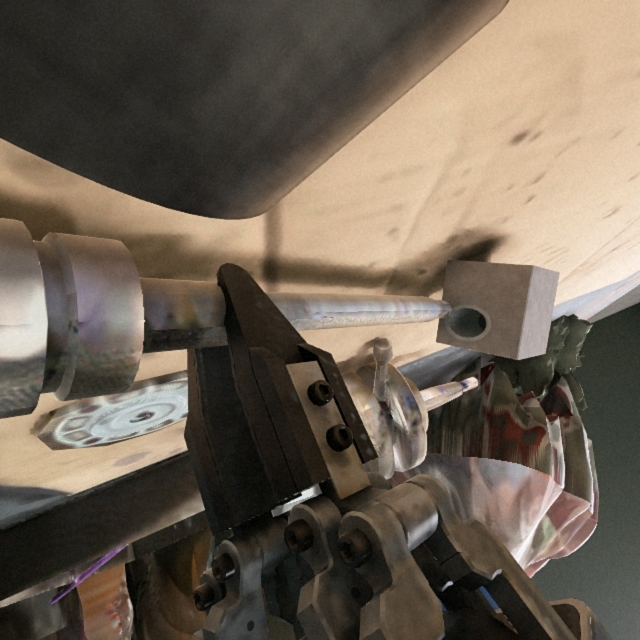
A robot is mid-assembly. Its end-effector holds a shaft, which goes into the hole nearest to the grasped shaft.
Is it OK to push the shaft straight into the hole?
No. Move the shaft 7 mm toward the bottom of the picture and 12 mm toward the viewer. Then push it straight in.
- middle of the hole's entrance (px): [466, 322]
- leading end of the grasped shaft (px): [439, 309]
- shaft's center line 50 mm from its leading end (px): [381, 310]
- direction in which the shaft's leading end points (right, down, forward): [0.68, -0.03, 0.74]
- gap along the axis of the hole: 4 mm
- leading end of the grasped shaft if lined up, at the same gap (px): [463, 322]
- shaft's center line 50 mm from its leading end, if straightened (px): [379, 307]
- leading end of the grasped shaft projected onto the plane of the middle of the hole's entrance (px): [442, 309]
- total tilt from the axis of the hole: 2°
